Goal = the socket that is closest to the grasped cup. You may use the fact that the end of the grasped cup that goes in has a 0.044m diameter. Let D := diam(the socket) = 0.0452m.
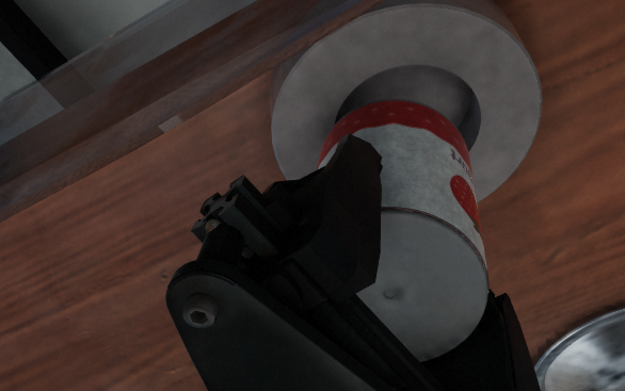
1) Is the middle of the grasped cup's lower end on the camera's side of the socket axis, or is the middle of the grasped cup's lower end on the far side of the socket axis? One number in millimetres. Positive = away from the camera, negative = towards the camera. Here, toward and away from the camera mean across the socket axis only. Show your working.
Leading end at (393, 165), socket at (407, 128)
Gap along the axis ≈ 15.0 mm
Pushed straight in, it lands at (386, 135)
Its miss has a component of 1.2 px away from the camera
Scale that way ≈ 2.6 px/mm
Offset = 1.2 / 2.6 = 0.5 mm
=> 0.5
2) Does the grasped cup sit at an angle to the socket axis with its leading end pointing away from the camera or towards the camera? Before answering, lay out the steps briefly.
Leading end at (393, 165)
50 mm back along its center line: (390, 267)
If it were straight, that would be at (425, 292)
The difference has a component of 28.0 px towards the camera
At about 2.82 px/mm, that's 28.0 / 2.82 = 9.9 mm
Its tail end leans asin(9.9 / 50) = 11° that way, so its leading end points away from the camera
=> away
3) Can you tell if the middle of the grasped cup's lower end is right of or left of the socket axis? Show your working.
Leading end at (393, 165), socket at (407, 128)
Gap along the axis ≈ 15.0 mm
Pushed straight in, it lands at (386, 135)
Its miss has a component of 22.1 px left
Scale that way ≈ 3.29 px/mm
Offset = 22.1 / 3.29 = 6.7 mm
=> left
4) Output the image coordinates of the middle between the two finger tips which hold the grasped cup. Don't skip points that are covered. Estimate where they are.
(398, 248)
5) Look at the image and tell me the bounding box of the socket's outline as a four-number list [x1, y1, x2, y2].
[333, 64, 480, 185]
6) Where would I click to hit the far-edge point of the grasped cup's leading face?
(408, 226)
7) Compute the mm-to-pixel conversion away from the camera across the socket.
2.6
